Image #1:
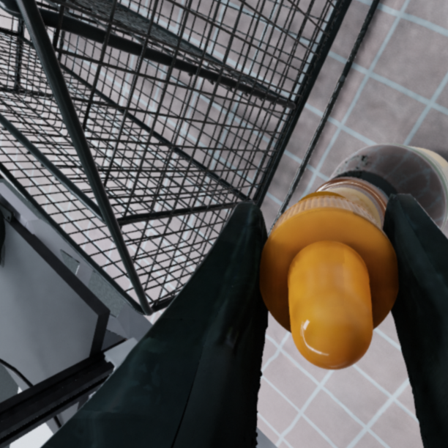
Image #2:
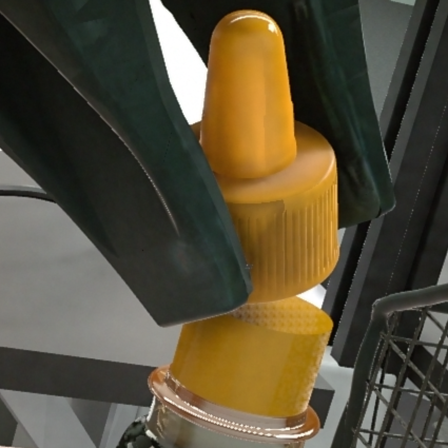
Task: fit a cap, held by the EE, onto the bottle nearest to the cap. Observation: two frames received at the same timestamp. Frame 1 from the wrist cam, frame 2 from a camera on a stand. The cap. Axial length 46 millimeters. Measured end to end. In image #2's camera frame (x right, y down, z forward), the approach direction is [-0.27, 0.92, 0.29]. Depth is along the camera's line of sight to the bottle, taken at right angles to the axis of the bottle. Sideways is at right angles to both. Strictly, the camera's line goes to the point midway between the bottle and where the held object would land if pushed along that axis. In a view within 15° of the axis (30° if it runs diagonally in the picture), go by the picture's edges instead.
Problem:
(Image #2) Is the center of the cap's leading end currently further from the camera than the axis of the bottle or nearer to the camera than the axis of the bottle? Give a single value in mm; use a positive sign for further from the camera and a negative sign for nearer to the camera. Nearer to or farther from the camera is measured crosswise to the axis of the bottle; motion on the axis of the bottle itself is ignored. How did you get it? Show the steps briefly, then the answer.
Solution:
Image #2: leading end at (247, 252), bottle at (263, 305)
Image #1: leading end at (326, 255), bottle at (324, 234)
Let g be the gap along the axis, d the offset away from image #2's camera, and s the offset to the right in image #2
s ≈ -5.2 mm
In image #2 it looks 7.9 mm out along the axis: 0.96 g + 0.29 d = 7.9
In image #1 it looks 2.2 mm out along the axis: 0.45 g + 0.88 d + 0.14 s = 2.2
Solving: g = 8.5 mm, d = -1.0 mm
Answer: -1.0

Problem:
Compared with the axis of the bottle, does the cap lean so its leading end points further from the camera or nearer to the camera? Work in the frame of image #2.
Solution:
further

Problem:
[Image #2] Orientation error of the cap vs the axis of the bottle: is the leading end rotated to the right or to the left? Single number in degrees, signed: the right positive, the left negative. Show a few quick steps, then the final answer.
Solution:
Leading end at (247, 252)
30 mm back along its center line: (247, 102)
If it were straight, that would be at (295, 88)
The difference has a component of 41.7 px to the left
At about 5.98 px/mm, that's 41.7 / 5.98 = 7.0 mm
Its rear end leans asin(7.0 / 30) = 13° that way, so its leading end points to the right
Answer: 13

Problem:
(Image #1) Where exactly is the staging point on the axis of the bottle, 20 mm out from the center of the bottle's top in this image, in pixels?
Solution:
(291, 251)

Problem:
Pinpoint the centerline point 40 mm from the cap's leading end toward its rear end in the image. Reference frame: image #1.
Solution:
(329, 324)

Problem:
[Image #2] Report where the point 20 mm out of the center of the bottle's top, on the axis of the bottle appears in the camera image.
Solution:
(295, 198)

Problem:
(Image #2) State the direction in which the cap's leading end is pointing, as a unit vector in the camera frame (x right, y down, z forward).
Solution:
[0.01, 0.81, 0.58]

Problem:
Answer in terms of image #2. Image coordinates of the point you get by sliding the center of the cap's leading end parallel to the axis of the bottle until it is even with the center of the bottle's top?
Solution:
(234, 298)

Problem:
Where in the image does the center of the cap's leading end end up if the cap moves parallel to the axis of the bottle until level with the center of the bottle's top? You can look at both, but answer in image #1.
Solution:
(337, 247)
